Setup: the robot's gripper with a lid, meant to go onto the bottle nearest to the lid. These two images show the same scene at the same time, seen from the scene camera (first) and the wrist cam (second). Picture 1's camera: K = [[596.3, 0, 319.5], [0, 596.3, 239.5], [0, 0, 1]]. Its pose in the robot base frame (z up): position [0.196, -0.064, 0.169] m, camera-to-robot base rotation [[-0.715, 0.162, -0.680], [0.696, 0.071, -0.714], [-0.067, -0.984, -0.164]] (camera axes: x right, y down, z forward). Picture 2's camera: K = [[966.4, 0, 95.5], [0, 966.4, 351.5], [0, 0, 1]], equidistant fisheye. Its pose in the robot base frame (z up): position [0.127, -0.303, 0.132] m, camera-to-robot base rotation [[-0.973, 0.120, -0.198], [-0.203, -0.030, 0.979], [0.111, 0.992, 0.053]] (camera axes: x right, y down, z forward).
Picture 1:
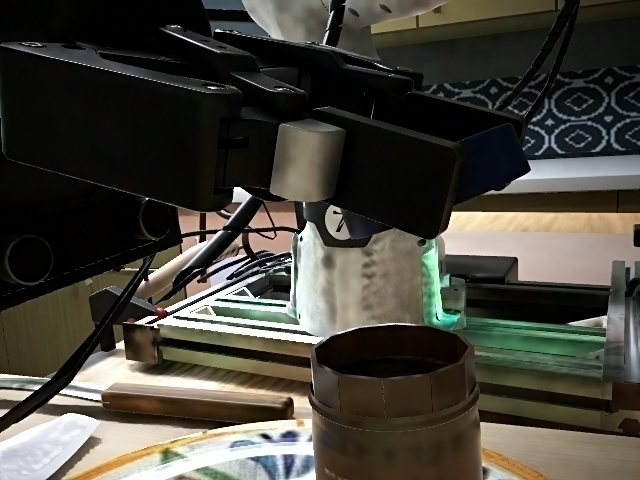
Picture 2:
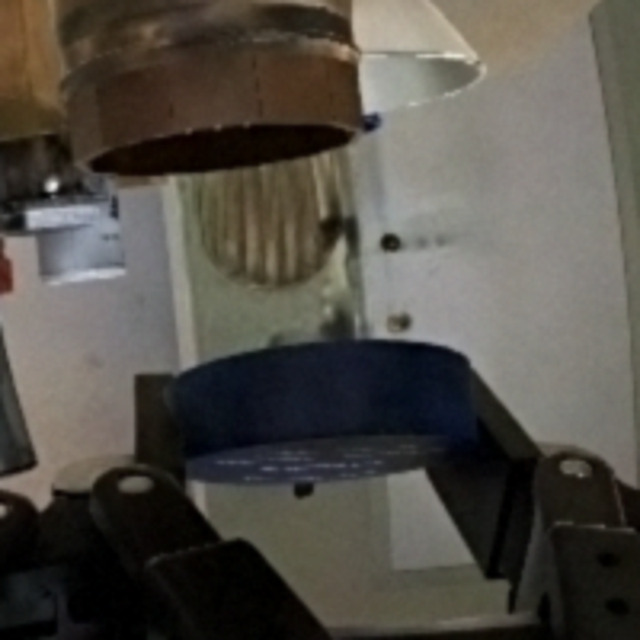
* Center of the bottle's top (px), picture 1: (389, 346)
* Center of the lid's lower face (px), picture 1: (438, 205)
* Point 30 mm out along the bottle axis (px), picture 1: (384, 239)
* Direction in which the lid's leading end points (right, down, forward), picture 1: [0.37, 0.93, 0.04]
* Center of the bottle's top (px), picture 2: (220, 154)
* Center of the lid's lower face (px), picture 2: (317, 382)
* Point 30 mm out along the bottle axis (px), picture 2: (242, 350)
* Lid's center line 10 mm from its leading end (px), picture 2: (322, 442)
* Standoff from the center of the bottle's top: 37.3 mm
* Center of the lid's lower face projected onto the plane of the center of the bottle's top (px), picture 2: (292, 155)
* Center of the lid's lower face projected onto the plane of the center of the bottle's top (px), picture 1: (442, 336)
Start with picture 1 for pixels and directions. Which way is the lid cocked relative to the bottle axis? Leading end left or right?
Right
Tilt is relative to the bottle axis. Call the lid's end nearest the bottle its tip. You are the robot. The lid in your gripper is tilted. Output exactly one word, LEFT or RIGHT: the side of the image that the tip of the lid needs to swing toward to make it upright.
LEFT
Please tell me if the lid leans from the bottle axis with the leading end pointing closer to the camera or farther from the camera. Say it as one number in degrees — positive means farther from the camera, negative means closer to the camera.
-4
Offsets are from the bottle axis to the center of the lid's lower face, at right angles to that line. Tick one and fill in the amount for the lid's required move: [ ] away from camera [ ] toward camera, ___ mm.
Toward camera, 7.8 mm
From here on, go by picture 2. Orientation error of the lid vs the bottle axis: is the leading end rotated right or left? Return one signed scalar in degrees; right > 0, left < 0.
1
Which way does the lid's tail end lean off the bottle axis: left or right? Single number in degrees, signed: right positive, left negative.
-1
